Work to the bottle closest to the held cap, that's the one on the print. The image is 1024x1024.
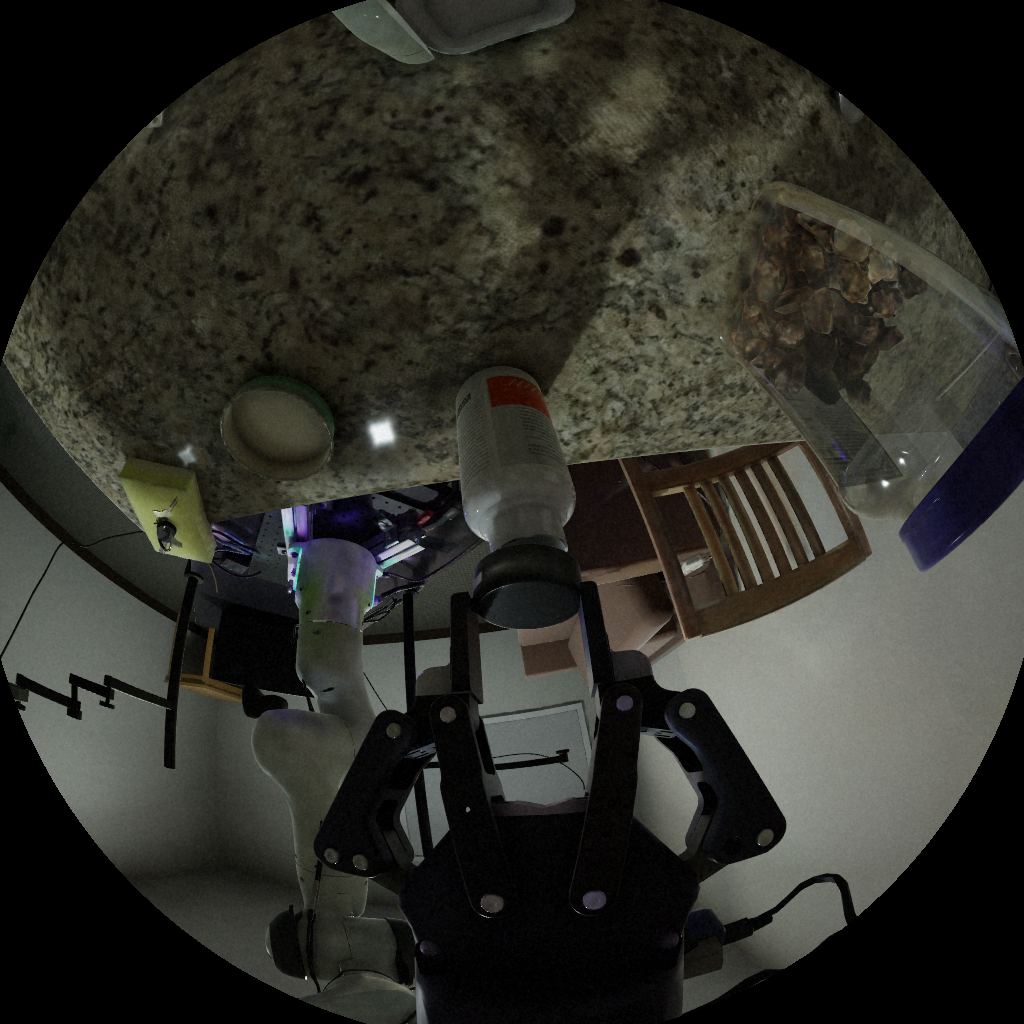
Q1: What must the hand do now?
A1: Swing the held cap's tail end 6.8 degrees right and 8.2 degrees to the far side, pivoting on its leading end. Move the held cap 2.5 mm right and 5.4 mm to the far side. Then guide it straight on.
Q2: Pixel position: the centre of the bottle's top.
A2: (530, 555)
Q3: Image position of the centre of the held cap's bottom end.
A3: (527, 575)
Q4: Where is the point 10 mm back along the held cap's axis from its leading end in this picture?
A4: (528, 598)
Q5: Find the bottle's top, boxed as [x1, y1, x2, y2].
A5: [491, 534, 568, 573]
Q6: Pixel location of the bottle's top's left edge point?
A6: (491, 562)
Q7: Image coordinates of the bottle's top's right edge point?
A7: (568, 547)
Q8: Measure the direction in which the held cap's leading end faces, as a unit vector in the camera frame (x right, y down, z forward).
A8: [-0.01, -0.73, 0.68]
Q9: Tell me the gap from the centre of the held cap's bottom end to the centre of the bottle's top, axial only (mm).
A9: 11.1 mm
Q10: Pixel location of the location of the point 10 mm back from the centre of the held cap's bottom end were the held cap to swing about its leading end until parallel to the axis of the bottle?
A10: (532, 599)
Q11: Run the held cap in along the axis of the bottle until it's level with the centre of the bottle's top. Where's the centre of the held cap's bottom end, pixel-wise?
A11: (522, 550)
